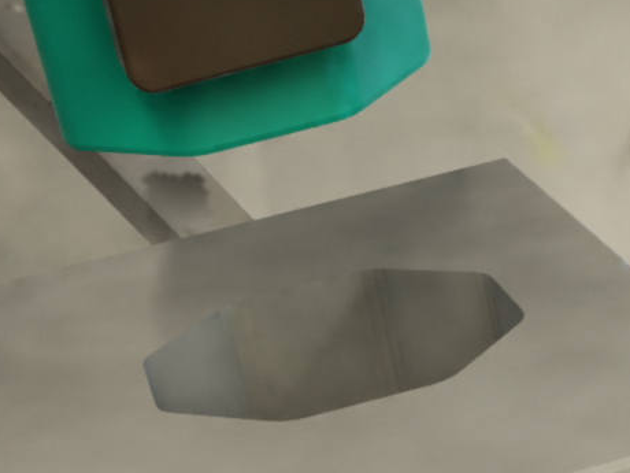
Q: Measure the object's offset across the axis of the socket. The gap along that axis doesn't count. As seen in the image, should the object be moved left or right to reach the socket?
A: Right
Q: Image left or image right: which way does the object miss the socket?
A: Image left
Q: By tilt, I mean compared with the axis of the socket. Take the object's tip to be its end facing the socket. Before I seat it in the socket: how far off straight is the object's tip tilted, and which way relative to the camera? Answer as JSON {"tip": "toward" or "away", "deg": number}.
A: {"tip": "away", "deg": 5.2}
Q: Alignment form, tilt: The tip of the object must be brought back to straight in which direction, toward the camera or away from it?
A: The tip must be brought back 5.2° toward the camera.
